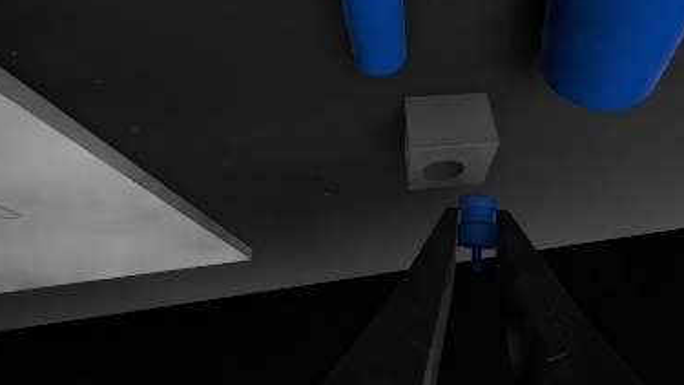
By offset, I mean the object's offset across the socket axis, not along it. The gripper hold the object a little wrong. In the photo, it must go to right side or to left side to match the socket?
Left side

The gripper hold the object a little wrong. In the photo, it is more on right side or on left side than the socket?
Right side

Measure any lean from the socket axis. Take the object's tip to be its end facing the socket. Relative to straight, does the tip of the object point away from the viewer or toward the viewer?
toward

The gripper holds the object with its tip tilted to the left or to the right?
The tip is tilted to the right.

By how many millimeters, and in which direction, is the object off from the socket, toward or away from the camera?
3.8 mm toward the camera
